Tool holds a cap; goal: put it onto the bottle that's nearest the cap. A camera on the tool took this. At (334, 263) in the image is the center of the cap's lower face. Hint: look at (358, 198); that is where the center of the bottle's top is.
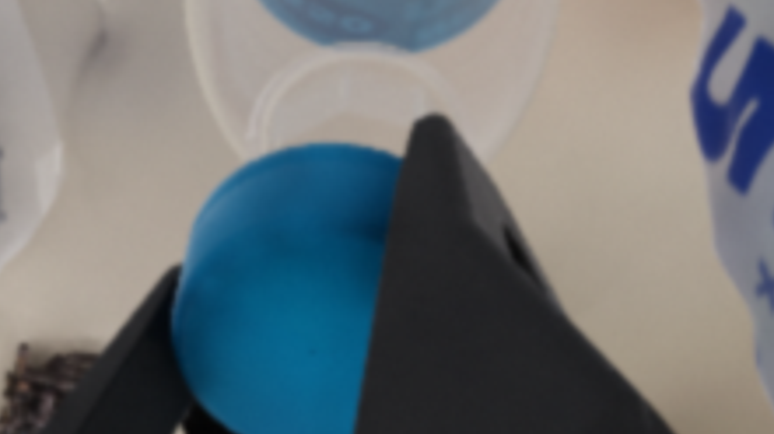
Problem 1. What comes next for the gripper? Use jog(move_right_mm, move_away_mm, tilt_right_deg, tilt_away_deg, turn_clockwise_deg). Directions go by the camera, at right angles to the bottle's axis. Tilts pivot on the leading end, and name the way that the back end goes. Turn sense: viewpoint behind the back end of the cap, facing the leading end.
jog(2.1, 2.3, 0, -6, 0)
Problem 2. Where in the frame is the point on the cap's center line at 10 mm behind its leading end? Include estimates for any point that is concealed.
(328, 322)
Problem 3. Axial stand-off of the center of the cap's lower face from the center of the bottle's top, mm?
19.2 mm
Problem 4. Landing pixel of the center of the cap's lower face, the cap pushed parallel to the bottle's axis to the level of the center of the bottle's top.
(342, 180)
